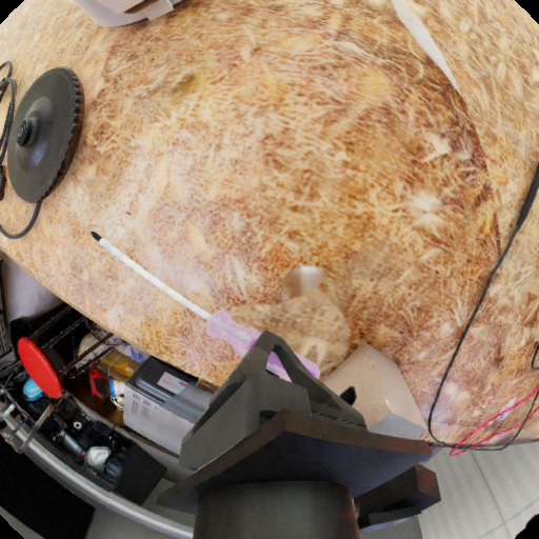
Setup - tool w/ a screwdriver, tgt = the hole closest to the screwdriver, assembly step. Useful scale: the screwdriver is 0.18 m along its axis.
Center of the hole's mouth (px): (346, 399)
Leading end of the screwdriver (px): (314, 378)
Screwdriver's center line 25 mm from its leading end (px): (284, 362)
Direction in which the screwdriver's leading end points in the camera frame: [0.83, 0.55, 0.11]
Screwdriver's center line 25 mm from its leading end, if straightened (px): (284, 361)
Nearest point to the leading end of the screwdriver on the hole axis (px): (309, 379)
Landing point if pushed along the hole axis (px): (351, 399)
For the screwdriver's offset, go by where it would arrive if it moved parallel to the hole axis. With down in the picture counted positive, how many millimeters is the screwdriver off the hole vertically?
-2.0 mm
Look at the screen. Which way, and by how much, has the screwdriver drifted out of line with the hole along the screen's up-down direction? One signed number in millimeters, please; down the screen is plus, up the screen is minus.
-2.0 mm
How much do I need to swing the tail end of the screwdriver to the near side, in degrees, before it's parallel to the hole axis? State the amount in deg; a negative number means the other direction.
-1
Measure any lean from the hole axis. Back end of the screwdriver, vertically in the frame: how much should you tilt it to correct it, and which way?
2°, up
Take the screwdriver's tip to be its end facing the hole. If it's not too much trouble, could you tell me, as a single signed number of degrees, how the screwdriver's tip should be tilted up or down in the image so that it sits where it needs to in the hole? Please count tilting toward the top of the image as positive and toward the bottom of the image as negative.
-2°
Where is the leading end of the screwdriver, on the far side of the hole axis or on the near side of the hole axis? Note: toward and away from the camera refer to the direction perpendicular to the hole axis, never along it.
Near side
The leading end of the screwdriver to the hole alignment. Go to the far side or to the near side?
Far side
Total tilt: 2°
